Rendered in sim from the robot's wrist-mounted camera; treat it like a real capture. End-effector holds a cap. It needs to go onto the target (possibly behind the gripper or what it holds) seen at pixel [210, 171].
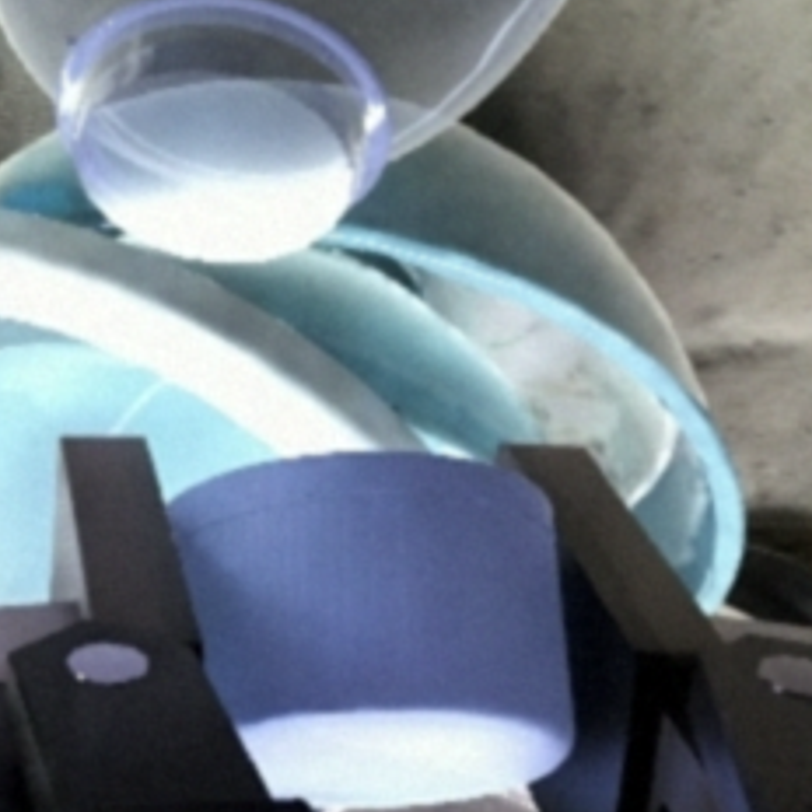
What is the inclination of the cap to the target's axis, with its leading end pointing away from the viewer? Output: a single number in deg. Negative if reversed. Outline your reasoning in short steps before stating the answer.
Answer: If it were straight, the cap would be seen about 57° from end-on
It's seen about 70° from end-on
Its rear end leans 70 - 57 = 13° away from the viewer, so its leading end points toward the viewer
Answer: -13

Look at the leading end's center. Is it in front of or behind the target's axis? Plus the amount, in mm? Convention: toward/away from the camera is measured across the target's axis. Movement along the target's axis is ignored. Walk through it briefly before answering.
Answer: Leading end at (349, 524), target at (210, 171)
Gap along the axis ≈ 36.3 mm
Pushed straight on, it lands at (389, 177)
Its miss has a component of 19.8 px toward the viewer
Scale that way ≈ 7.67 px/mm
Offset = 19.8 / 7.67 = 2.6 mm
Answer: In front, 2.6 mm

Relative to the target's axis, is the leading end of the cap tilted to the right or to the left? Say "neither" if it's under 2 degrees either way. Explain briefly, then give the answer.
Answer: Leading end at (349, 524)
10 mm back along its center line: (359, 651)
If it were straight, that would be at (336, 637)
The difference has a component of 26.5 px to the right
At about 13.78 px/mm, that's 26.5 / 13.78 = 1.9 mm
Its rear end leans asin(1.9 / 10) = 11° that way, so its leading end points to the left
Answer: Left
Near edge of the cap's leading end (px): (379, 448)
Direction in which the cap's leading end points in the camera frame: [0.01, -0.89, 0.46]
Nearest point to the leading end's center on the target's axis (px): (146, 508)
